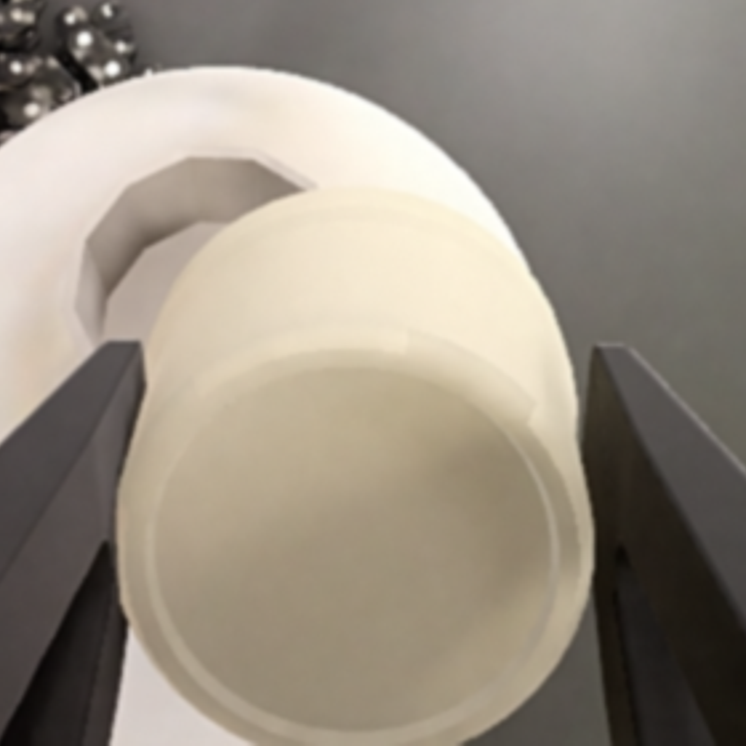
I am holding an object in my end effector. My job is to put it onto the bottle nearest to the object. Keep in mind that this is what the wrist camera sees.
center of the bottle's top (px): (209, 276)
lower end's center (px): (359, 384)
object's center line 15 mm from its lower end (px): (355, 478)
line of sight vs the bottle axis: 19°
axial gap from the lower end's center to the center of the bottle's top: 0.0159 m
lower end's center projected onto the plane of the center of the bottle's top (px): (353, 423)
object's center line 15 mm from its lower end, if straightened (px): (366, 337)
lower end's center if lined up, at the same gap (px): (199, 224)
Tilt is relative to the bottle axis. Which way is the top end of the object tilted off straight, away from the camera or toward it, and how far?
Toward the camera, 43 degrees
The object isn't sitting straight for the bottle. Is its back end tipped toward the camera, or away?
Toward
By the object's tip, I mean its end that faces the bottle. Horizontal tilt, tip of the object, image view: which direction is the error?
Right
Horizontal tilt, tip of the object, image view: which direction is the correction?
Left
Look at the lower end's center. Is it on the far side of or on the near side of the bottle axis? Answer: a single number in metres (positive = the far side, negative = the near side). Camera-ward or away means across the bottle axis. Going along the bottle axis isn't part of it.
-0.0171
